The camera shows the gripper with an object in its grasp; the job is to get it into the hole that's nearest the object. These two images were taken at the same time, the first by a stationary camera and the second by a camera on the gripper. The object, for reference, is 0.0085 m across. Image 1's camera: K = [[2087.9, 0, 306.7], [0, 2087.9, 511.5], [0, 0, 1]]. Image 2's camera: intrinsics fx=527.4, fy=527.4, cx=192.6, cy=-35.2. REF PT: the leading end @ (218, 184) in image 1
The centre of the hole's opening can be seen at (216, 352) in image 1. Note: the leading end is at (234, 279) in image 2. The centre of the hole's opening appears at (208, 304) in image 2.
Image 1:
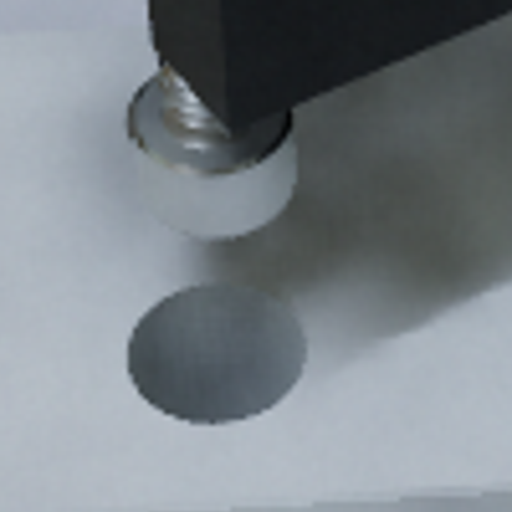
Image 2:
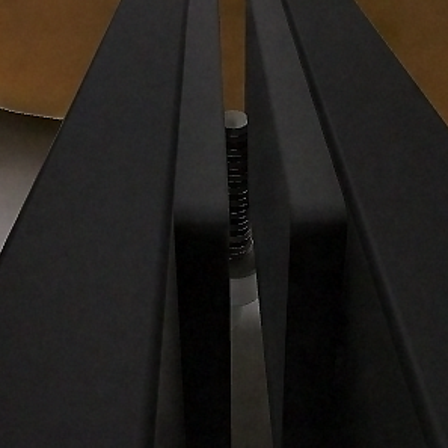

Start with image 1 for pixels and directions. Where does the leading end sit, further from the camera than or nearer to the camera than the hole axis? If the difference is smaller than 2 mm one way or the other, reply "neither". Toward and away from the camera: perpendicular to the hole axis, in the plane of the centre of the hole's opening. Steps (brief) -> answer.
Image 1: leading end at (218, 184), hole at (216, 352)
Image 2: leading end at (234, 279), hole at (208, 304)
Let g be the gap along the axis, d the offset away from image 1's camera, and s the offset to the right in image 1
s ≈ 1.1 mm
In image 1 it looks 9.0 mm out along the axis: 0.63 g + 0.77 d - 0.01 s = 9.0
In image 2 it looks 2.9 mm out along the axis: 0.61 g - 0.36 d - 0.7 s = 2.9
Solving: g = 8.7 mm, d = 4.6 mm
Final answer: further
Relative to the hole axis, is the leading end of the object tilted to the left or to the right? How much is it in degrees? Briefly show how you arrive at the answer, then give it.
Leading end at (218, 184)
10 mm back along its center line: (205, 49)
If it were straight, that would be at (204, 46)
The difference has a component of 0.7 px to the right
At about 19.82 px/mm, that's 0.7 / 19.82 = 0.0 mm
Its top leans asin(0.0 / 10) = 0° that way
Final answer: 0°
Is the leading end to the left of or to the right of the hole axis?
right
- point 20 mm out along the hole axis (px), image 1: (187, 92)
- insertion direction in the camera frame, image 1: [0.03, 0.57, 0.82]
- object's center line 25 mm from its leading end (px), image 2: (233, 126)
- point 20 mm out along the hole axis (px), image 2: (207, 197)
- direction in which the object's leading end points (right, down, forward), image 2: [0.03, 0.95, 0.32]
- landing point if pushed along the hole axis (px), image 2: (233, 324)
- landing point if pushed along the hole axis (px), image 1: (228, 288)
